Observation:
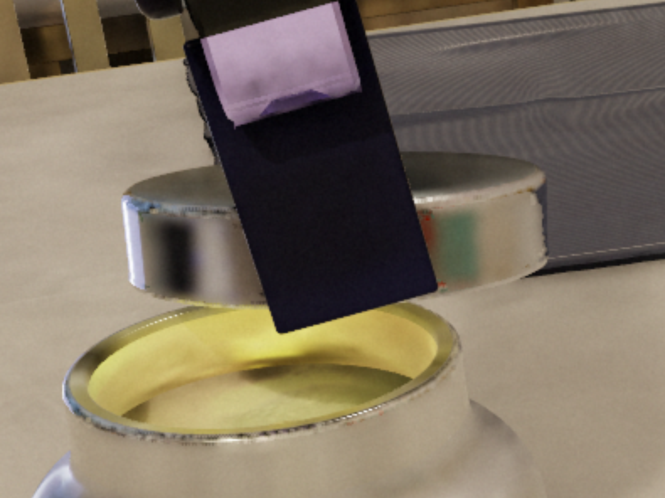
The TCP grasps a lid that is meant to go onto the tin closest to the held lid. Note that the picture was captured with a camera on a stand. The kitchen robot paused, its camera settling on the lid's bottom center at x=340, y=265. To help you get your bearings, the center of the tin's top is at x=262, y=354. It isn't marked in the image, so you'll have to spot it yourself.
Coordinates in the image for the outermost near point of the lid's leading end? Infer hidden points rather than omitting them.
x=353, y=308

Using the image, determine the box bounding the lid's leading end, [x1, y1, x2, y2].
[129, 230, 548, 310]

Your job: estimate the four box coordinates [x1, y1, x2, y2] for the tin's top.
[62, 288, 460, 438]

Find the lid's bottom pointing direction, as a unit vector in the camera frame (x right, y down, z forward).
[0.04, 0.94, 0.34]

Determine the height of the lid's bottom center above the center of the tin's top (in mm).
8.6

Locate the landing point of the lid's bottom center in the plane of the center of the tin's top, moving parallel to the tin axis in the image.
x=346, y=318

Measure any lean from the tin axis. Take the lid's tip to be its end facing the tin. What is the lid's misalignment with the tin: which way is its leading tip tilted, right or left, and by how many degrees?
Left, 2 degrees

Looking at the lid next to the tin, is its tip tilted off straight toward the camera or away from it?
Its tip is tilted off toward the camera.

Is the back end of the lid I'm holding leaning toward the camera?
No.

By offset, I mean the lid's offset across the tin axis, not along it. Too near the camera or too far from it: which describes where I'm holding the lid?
Too far from it.

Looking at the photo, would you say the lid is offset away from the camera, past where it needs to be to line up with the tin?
Yes
